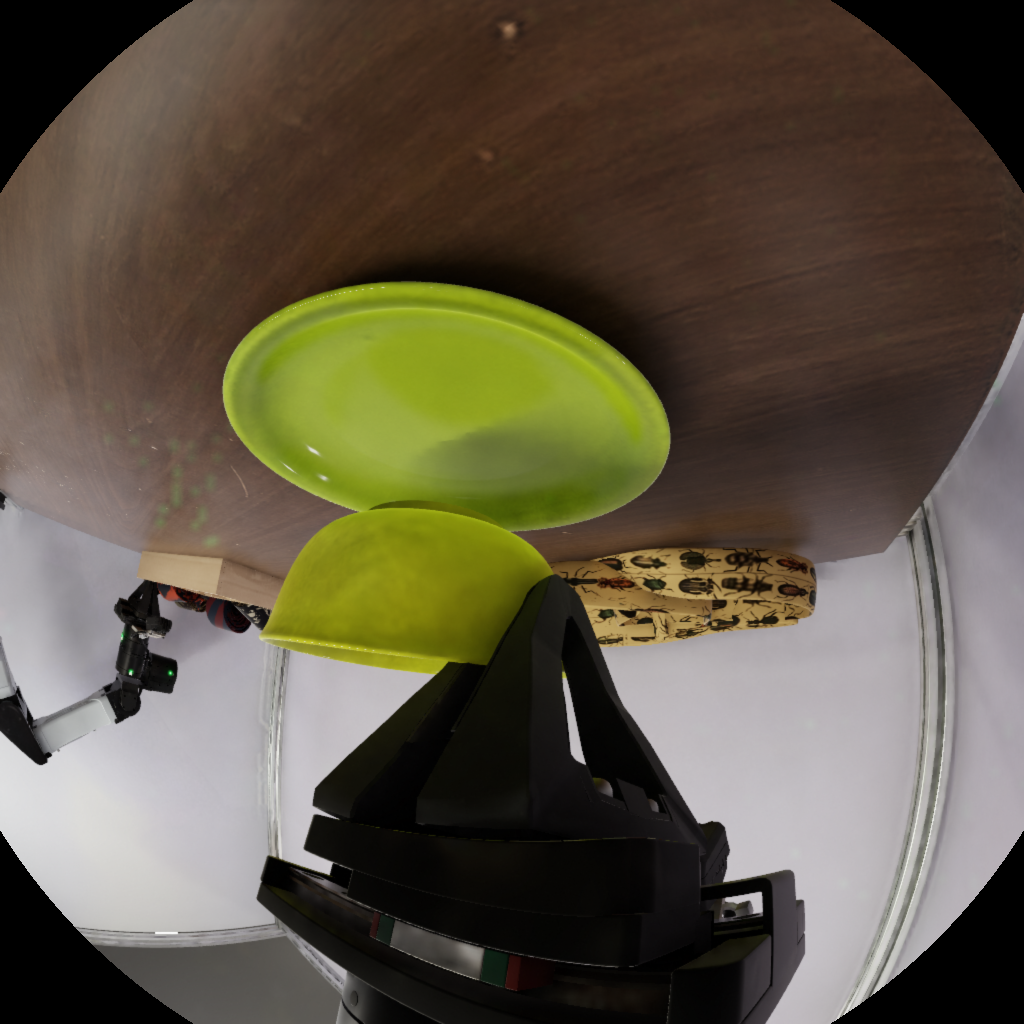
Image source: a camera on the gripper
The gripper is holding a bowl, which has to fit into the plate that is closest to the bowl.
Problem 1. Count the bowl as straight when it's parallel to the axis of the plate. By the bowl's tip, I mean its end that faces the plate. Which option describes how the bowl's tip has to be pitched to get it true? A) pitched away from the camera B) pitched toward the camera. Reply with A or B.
B

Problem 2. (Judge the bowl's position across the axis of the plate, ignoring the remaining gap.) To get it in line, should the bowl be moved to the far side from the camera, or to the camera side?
To the camera side, 24 mm.

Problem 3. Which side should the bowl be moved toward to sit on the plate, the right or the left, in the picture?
left
